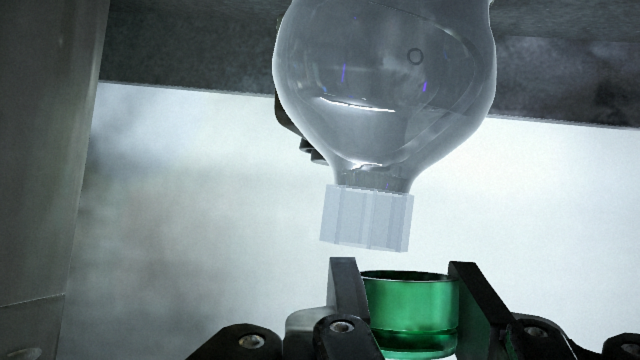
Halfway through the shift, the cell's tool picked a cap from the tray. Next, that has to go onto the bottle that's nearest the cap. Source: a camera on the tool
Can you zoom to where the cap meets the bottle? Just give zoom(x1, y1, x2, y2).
zoom(290, 30, 620, 360)
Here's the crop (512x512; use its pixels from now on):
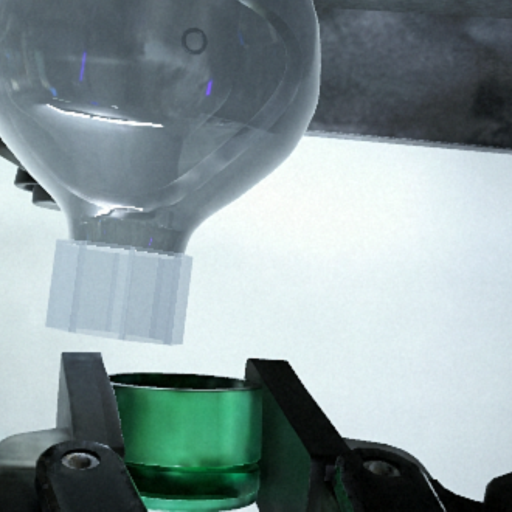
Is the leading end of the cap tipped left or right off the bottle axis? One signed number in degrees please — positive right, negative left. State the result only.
-6
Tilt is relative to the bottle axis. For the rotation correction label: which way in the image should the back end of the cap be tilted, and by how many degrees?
Left, 6°
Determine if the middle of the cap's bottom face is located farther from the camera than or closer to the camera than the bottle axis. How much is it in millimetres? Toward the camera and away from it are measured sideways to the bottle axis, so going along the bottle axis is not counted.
Can't tell exactly from this view: probably between 13 mm closer and 7 mm farther. A closer look or another angle would help.
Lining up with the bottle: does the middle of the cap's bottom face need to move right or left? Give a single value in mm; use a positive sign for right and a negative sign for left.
-12
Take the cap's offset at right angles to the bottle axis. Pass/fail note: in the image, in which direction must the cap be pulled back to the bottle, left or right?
Left
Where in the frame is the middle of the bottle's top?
x=113, y=335
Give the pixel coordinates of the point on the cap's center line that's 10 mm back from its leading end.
x=175, y=436
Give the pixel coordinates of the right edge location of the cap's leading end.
x=263, y=383
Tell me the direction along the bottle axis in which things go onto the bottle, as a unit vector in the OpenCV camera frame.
[0.13, -0.99, 0.05]
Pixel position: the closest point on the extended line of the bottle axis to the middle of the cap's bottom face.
x=109, y=369
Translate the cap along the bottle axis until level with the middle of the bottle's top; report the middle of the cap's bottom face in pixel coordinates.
x=180, y=345
